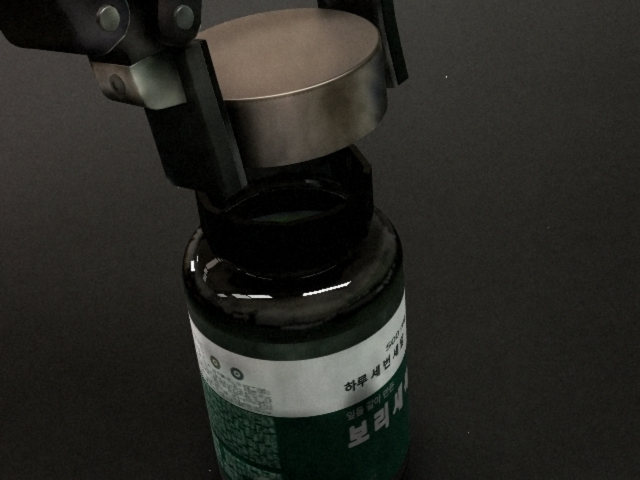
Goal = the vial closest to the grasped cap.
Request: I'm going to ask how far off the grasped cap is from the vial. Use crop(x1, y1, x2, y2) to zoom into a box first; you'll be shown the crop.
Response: crop(100, 0, 480, 380)
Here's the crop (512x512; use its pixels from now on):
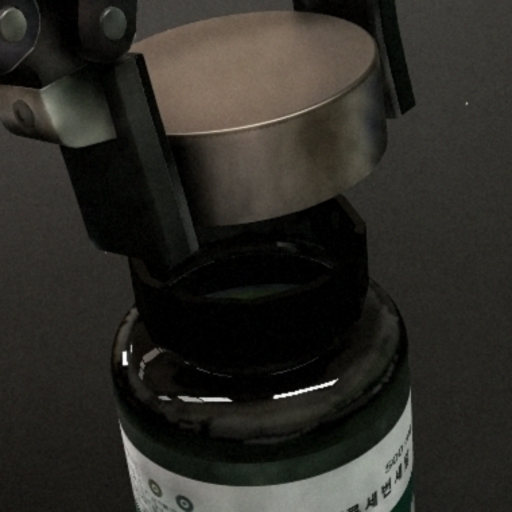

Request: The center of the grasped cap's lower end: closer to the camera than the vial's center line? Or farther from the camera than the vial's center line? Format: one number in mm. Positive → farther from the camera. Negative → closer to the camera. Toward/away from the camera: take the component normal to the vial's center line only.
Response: -3.9

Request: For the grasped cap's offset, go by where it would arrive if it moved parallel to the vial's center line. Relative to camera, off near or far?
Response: Near

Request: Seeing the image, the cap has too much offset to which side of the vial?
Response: The right

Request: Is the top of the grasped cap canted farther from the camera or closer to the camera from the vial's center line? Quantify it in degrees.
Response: Farther, 3°

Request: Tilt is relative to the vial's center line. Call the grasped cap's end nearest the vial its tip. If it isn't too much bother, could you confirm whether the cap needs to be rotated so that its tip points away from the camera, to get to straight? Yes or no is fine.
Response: Yes

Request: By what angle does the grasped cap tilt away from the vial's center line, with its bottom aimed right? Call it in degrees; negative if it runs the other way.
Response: 4

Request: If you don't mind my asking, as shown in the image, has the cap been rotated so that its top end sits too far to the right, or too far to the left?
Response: Its top end sits 4° too far to the left.
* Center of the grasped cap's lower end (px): (245, 155)
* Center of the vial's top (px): (246, 235)
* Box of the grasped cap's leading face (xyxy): [105, 94, 387, 226]
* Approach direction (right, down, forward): [0.08, 0.81, 0.59]
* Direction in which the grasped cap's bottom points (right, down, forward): [0.14, 0.83, 0.54]

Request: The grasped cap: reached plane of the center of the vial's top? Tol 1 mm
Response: No
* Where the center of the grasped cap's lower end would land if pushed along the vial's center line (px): (255, 245)
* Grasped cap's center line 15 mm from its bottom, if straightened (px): (237, 83)
